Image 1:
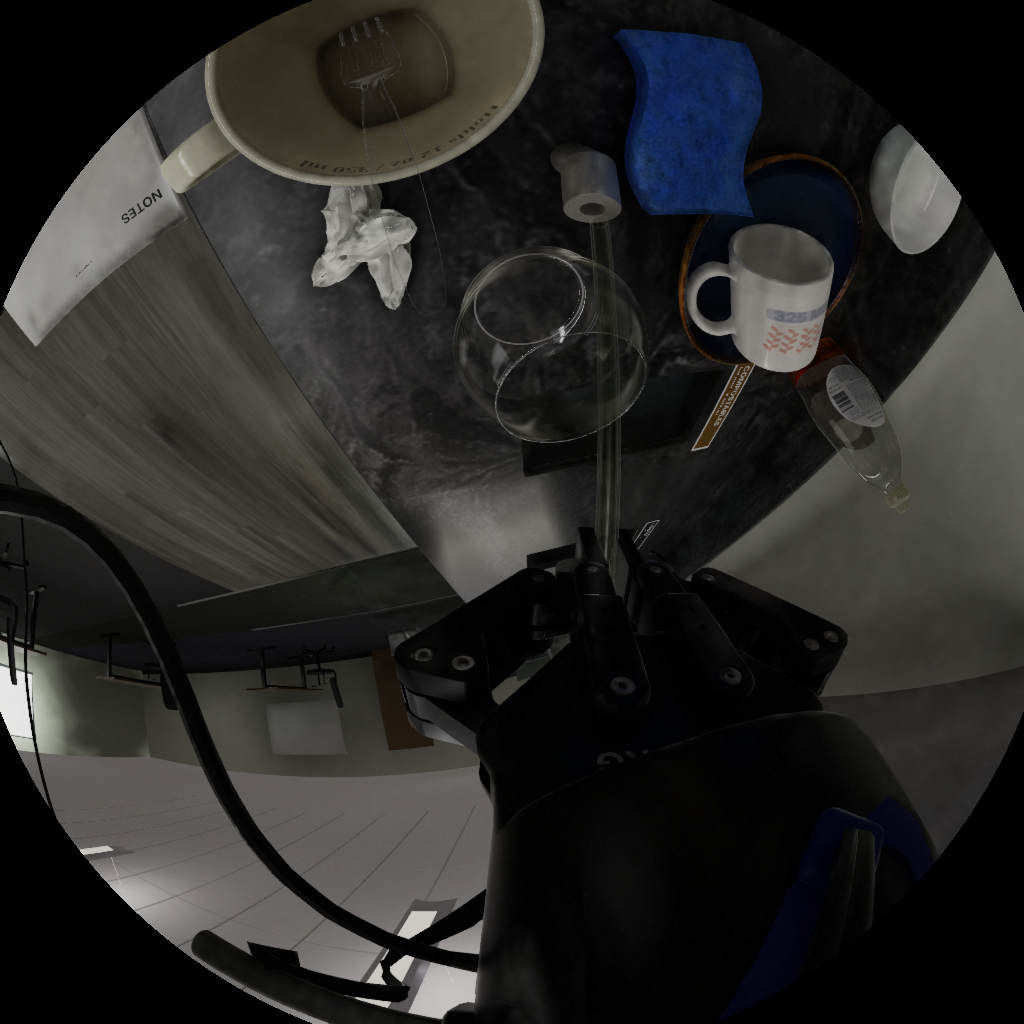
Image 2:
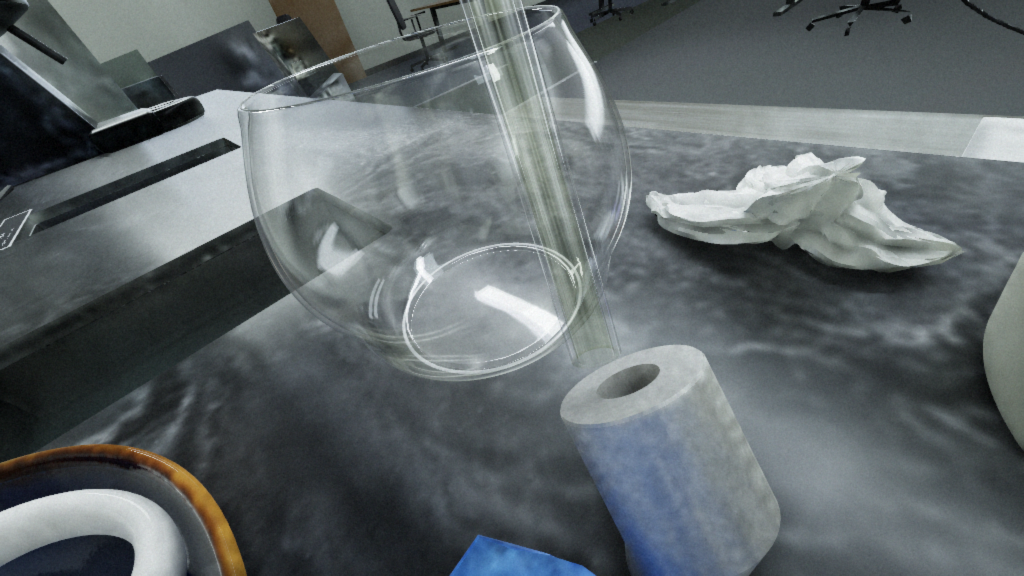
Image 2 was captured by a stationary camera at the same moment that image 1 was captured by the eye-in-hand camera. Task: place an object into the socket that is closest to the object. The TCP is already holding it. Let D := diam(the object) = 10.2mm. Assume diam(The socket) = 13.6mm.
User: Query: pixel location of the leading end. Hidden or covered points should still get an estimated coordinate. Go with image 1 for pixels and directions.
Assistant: (599, 222)
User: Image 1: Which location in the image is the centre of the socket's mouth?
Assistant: (592, 209)
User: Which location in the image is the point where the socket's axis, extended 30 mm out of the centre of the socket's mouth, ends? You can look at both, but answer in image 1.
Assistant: (596, 256)
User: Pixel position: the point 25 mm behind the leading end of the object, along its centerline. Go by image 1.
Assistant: (602, 256)
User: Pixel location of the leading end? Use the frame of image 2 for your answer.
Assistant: (596, 357)
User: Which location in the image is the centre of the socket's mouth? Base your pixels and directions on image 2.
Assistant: (627, 380)
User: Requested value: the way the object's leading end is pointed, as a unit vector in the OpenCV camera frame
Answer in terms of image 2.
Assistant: [0.31, 0.94, 0.17]
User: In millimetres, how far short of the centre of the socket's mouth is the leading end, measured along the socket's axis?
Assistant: 7.3 mm
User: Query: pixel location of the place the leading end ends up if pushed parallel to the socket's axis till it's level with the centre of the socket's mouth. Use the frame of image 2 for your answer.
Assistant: (612, 389)
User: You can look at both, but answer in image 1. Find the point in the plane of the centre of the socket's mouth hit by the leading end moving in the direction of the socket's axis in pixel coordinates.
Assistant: (598, 211)
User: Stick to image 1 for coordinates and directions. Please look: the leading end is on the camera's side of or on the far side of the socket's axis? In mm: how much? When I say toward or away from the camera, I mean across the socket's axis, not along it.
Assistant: 2.2 mm to the far side
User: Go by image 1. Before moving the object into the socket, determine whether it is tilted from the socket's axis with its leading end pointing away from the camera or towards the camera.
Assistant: Away
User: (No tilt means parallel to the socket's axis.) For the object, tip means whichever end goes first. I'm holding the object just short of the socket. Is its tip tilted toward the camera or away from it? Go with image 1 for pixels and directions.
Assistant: Away from the camera.
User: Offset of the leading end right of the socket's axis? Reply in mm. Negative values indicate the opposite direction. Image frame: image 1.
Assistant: 2.8
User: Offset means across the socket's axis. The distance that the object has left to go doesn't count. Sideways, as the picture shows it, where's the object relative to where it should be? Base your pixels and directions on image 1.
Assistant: Too far right
